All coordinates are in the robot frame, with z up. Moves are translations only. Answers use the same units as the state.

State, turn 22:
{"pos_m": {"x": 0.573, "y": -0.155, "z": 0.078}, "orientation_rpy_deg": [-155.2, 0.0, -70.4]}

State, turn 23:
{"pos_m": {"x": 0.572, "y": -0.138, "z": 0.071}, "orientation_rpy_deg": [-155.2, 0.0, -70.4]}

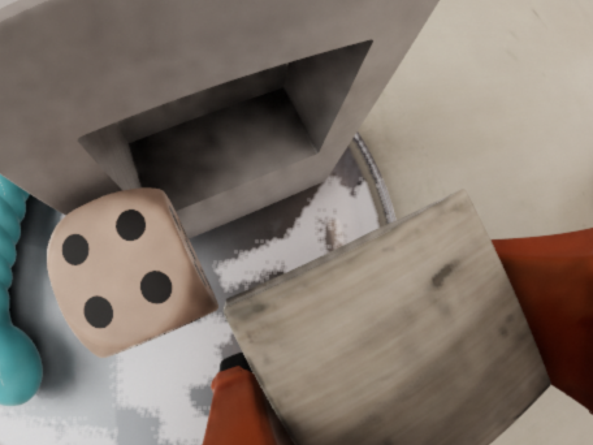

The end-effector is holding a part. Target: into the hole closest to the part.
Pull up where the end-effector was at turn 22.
{"x": 0.573, "y": -0.155, "z": 0.078}
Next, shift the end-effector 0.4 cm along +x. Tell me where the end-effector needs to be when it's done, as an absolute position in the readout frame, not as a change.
{"x": 0.576, "y": -0.138, "z": 0.071}
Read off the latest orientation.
[-155.2, 0.0, -70.4]
